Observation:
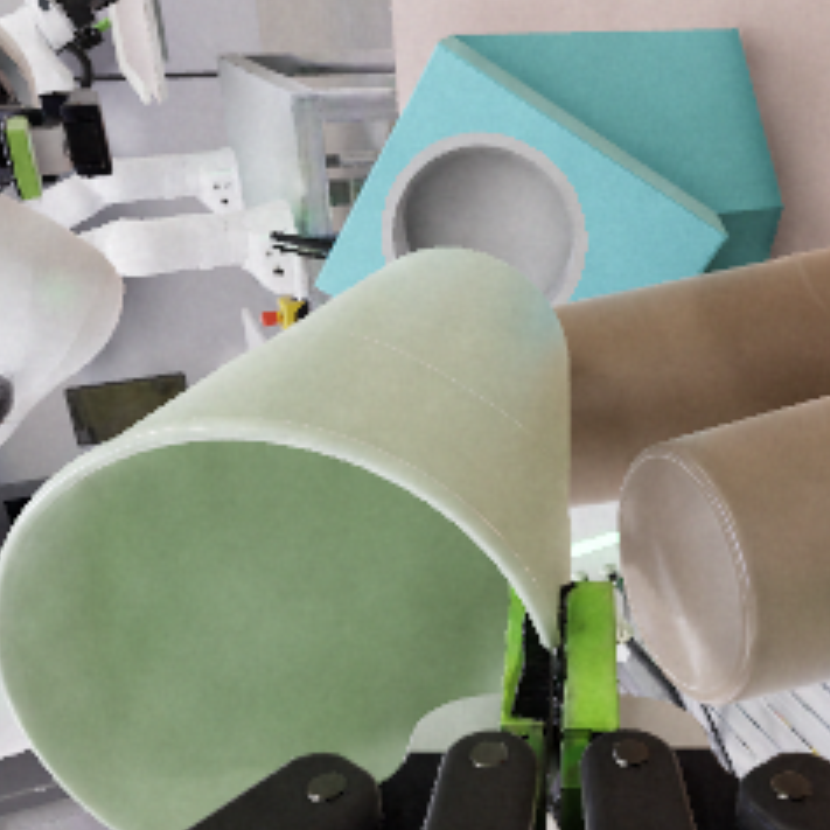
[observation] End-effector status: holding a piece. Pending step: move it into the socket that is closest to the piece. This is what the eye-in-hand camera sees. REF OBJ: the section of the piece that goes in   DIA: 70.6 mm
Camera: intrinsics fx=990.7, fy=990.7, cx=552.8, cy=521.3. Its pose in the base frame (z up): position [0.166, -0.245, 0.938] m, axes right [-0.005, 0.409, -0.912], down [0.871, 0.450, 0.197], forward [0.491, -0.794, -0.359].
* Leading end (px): (456, 360)
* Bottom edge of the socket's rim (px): (486, 330)
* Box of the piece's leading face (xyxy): [345, 246, 568, 462]
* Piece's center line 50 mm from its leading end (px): (422, 424)
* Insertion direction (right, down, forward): [0.03, -0.49, 0.87]

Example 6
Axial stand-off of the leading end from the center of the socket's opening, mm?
Hard to tell from nearly end-on: probably 108 to 149 mm. A look from the side would help.
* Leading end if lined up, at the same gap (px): (448, 339)
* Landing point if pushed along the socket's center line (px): (489, 258)

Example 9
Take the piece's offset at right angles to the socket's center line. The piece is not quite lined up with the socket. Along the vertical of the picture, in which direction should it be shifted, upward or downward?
Upward

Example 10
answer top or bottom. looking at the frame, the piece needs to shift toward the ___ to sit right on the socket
top

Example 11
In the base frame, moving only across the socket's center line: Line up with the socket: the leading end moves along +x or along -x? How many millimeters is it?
-x, 6 mm

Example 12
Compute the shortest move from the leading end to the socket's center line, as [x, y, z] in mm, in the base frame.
[-6.3, -0.8, 1.7]

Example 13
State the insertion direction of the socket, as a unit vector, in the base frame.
[0.00, -0.90, -0.43]

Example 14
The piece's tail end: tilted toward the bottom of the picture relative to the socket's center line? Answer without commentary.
No

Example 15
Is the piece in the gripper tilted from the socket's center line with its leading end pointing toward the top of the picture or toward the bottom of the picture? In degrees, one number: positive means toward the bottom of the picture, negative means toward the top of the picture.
1.6
